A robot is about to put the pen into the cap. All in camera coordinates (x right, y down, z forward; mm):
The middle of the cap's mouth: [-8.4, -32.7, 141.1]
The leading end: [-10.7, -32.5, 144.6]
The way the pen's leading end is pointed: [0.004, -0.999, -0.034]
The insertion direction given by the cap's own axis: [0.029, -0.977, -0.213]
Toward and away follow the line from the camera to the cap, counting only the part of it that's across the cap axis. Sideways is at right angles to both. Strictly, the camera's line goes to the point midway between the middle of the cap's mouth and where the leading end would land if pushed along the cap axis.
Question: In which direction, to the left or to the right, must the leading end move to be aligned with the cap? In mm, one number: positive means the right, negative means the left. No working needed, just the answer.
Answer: 2.1
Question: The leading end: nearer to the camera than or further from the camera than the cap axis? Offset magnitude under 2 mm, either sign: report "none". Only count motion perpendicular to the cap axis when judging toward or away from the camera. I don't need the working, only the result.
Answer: further
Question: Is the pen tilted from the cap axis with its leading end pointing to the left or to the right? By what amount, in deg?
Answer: left, 1°
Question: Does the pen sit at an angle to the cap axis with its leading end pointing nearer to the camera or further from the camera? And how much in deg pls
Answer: further, 10°
